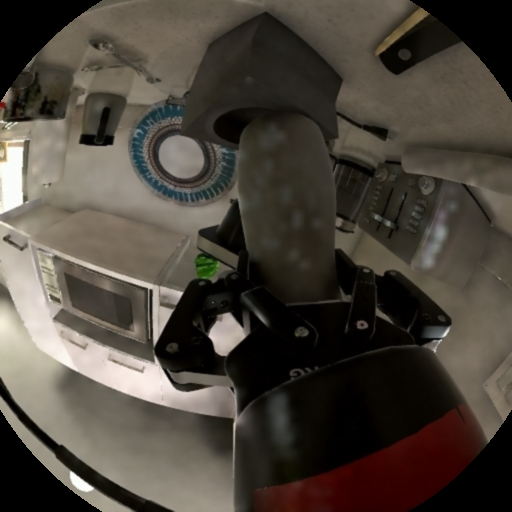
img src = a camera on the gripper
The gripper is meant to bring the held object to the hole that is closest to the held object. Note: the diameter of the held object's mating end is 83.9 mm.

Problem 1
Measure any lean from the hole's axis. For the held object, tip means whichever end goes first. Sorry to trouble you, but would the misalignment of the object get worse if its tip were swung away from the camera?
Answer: Yes
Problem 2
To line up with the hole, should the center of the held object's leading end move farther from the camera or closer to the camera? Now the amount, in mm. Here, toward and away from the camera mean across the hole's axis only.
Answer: Can't tell exactly from this view: somewhere between 4 mm closer and 6 mm farther. I'd look again from closer, or from another side.
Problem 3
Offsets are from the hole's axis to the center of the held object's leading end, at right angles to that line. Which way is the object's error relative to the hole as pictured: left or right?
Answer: Right
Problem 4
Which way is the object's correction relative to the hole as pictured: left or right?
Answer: Left
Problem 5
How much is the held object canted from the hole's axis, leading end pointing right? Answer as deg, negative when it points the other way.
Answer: -5
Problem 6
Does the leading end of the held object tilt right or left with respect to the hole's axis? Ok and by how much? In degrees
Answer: Left, 5°
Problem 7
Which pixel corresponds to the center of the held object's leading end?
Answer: (281, 139)
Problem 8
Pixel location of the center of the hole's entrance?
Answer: (255, 130)
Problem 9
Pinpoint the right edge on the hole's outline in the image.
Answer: (298, 132)
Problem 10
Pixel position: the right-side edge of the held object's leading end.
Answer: (319, 140)
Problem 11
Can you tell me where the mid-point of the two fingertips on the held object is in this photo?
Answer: (289, 256)
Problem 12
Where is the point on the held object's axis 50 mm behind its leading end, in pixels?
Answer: (285, 182)
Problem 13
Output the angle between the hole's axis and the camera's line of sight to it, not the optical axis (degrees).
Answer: 62°
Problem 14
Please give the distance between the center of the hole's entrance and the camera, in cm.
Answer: 22.0 cm
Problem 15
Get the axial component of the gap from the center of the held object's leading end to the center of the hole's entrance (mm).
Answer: 11 mm
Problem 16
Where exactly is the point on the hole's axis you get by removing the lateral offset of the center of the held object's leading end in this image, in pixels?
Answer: (255, 139)
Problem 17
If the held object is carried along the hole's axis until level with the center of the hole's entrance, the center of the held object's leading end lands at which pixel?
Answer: (281, 129)
